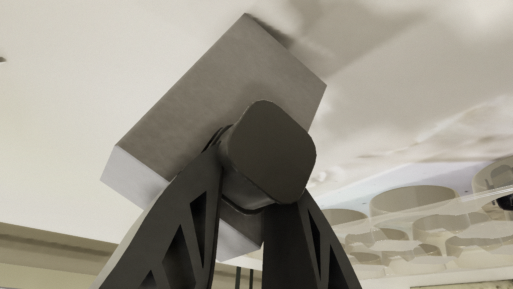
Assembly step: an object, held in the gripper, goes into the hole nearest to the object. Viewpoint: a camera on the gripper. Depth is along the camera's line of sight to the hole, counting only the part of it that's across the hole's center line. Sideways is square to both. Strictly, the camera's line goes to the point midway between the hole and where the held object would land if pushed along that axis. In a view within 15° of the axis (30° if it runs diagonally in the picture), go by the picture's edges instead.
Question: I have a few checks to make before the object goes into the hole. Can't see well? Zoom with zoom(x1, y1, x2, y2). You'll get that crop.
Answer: zoom(100, 40, 340, 280)
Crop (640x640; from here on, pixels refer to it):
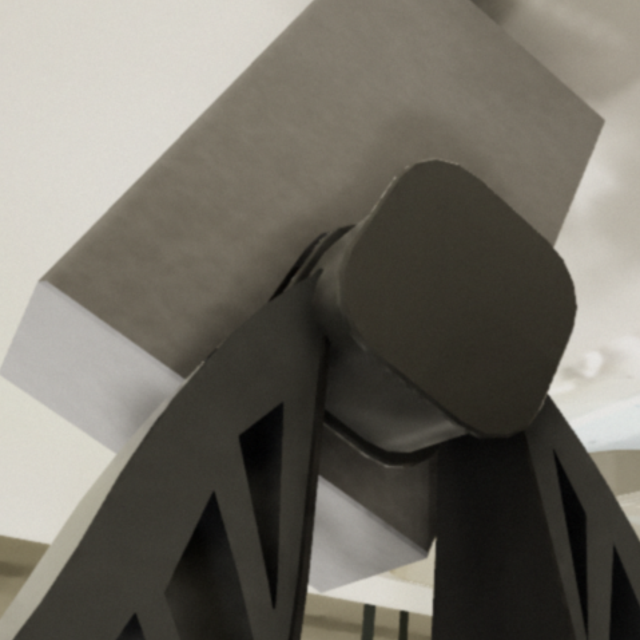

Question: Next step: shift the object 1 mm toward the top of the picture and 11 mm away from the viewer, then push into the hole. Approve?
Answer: Not yet. Swing the object's back end 4 deg toward the top of the picture and 4 deg away from the viewer, pivoting on its leading end. Then make that move, and push it straight in.

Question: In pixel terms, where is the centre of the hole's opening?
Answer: (369, 335)

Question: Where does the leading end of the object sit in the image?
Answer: (374, 344)

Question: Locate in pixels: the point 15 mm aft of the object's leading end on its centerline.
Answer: (439, 308)

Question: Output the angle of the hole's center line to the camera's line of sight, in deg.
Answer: 37

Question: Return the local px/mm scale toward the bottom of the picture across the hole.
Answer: 6.8

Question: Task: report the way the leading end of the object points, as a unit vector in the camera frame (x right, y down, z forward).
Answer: [-0.53, 0.33, 0.78]

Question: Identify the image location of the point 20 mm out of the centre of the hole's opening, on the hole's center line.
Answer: (443, 278)

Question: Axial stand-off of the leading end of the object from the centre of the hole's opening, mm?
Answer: 14 mm

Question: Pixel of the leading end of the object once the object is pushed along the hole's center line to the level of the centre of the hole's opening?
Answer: (325, 381)

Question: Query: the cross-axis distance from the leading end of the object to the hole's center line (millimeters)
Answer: 11
